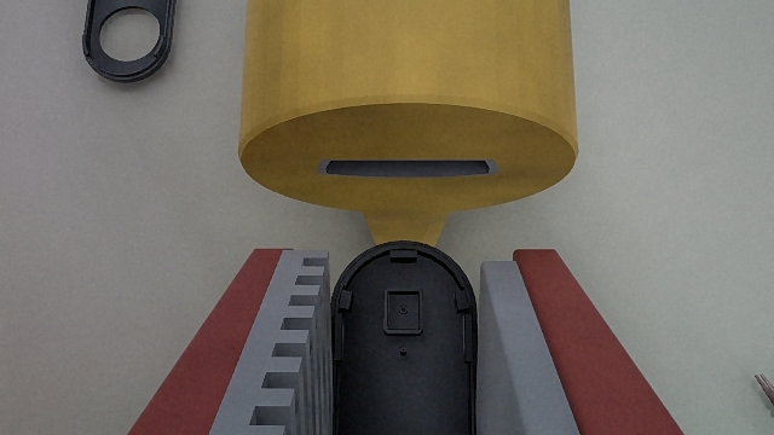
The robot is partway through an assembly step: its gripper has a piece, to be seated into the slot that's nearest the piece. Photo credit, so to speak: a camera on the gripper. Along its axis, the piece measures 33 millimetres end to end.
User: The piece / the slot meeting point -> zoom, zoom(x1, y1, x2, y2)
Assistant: zoom(280, 65, 650, 435)
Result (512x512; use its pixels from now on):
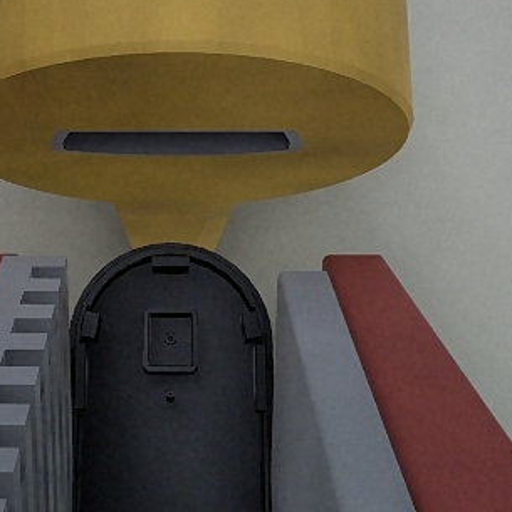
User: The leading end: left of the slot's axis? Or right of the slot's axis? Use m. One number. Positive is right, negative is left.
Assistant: 0.000
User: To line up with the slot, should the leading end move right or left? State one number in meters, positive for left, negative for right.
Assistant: 0.000
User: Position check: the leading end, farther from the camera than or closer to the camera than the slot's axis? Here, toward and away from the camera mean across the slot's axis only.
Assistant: Farther
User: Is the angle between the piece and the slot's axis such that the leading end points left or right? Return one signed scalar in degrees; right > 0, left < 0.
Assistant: 0
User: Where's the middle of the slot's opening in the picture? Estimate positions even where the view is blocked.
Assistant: (176, 143)
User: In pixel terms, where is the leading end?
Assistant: (170, 242)
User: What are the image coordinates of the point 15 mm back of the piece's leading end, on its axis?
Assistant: (170, 455)
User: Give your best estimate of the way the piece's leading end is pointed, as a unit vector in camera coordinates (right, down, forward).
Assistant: [0.01, -0.96, 0.29]
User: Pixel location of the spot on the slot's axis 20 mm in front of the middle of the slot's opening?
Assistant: (176, 437)
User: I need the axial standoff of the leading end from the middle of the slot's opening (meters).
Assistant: 0.006 m
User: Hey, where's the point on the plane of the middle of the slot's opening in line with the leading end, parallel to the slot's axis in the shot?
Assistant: (170, 164)
